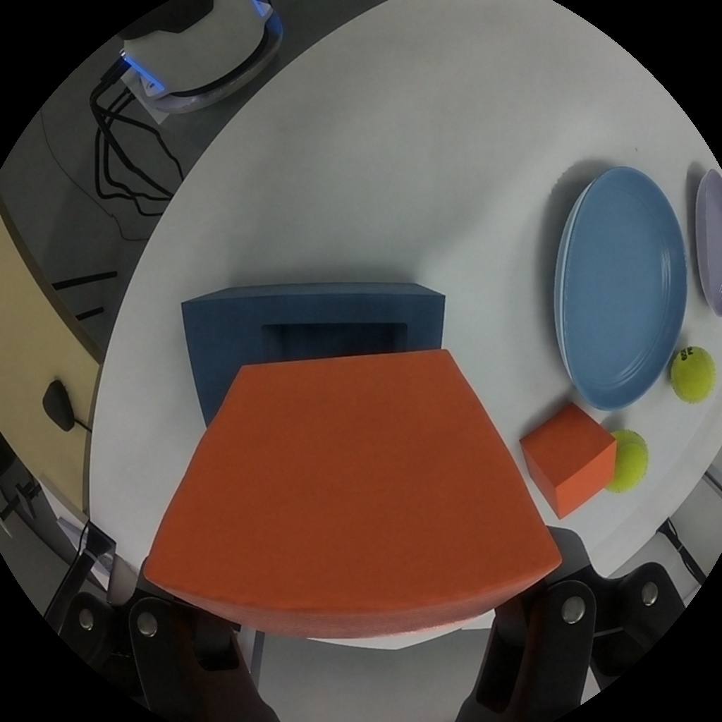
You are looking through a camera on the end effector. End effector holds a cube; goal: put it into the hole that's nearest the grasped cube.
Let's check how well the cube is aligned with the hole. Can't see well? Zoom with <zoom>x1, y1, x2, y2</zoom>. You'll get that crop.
<zoom>190, 200, 620, 630</zoom>
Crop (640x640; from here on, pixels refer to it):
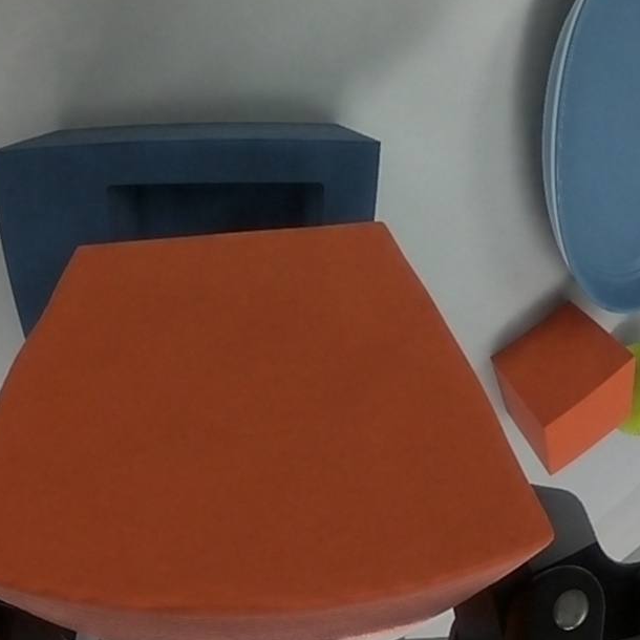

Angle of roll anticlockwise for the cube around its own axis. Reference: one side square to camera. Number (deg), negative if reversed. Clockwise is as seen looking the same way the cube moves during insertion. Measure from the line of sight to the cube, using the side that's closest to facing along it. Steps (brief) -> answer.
Across its leading end, its midline runs from (116, 356) to (370, 337)
Square to the camera, that would run from (114, 350) to (369, 344)
So it's rolled about 4° anticlockwise
Answer: 4

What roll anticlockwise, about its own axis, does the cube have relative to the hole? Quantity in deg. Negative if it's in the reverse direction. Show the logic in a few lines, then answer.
Across its leading end, its midline runs from (116, 356) to (370, 337)
Matched to the hole, that would run from (114, 349) to (369, 345)
So it's rolled about 5° anticlockwise
Answer: 5

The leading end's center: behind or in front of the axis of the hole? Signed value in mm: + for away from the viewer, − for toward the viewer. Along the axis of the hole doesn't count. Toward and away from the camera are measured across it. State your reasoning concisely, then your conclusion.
Leading end at (242, 350), hole at (216, 288)
Gap along the axis ≈ 32.1 mm
Pushed straight in, it lands at (240, 286)
Its miss has a component of 3.1 px toward the viewer
Scale that way ≈ 3.02 px/mm
Offset = 3.1 / 3.02 = 1.0 mm
Answer: -1.0

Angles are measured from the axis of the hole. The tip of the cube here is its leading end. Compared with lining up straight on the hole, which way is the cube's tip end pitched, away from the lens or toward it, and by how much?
Toward the lens, 10°

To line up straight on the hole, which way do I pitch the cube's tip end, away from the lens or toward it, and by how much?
Away from the lens, 10°

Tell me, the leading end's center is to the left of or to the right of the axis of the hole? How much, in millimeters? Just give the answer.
7.2 mm right

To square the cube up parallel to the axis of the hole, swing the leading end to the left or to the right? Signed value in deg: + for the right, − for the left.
1
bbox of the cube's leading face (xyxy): [76, 218, 384, 430]
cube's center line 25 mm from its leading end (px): (245, 444)
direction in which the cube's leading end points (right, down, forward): [-0.04, -0.50, 0.86]
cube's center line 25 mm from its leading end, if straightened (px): (243, 431)
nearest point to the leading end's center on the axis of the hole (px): (210, 353)
